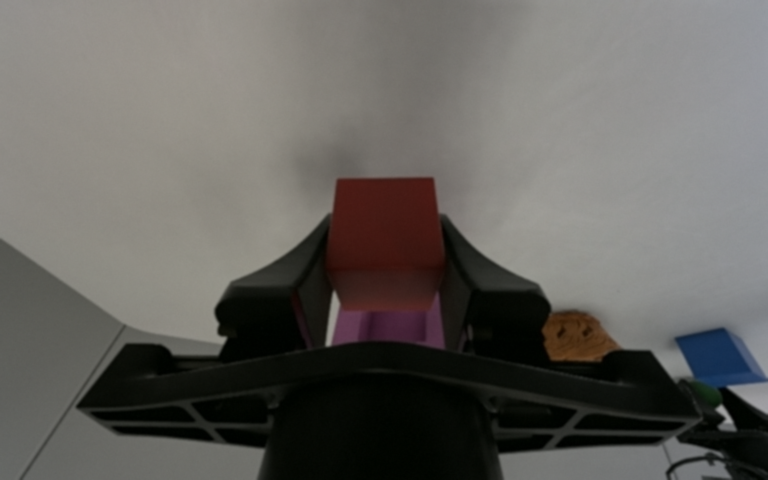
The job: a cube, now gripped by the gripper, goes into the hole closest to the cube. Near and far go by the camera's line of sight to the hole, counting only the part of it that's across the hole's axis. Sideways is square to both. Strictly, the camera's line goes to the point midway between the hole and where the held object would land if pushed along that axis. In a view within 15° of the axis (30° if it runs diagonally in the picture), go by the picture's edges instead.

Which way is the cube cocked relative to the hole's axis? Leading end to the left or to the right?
Left
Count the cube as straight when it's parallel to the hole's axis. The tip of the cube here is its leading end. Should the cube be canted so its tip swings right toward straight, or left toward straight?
Right
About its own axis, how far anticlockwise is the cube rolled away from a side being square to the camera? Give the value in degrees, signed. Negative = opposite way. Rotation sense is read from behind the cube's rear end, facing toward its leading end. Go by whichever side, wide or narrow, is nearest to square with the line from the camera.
-1
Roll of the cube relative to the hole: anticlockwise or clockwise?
Anticlockwise
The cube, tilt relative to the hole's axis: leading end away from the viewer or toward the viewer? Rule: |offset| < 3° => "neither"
Away
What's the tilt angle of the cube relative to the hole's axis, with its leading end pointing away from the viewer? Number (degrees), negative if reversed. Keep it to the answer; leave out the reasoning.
+11
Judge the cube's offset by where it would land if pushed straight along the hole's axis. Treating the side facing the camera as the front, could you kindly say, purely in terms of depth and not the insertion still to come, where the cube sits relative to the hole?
In front of it
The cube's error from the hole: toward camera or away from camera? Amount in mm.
Toward camera, 8 mm.
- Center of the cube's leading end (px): (386,270)
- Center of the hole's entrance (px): (393,307)
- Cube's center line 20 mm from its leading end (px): (386,251)
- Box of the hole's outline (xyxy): [357, 276, 427, 342]
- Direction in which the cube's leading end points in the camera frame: [0.02, 0.55, 0.84]
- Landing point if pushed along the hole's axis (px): (405,313)
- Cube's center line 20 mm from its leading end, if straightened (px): (377,248)
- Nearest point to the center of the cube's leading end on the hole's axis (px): (372,264)
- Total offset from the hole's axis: 10 mm
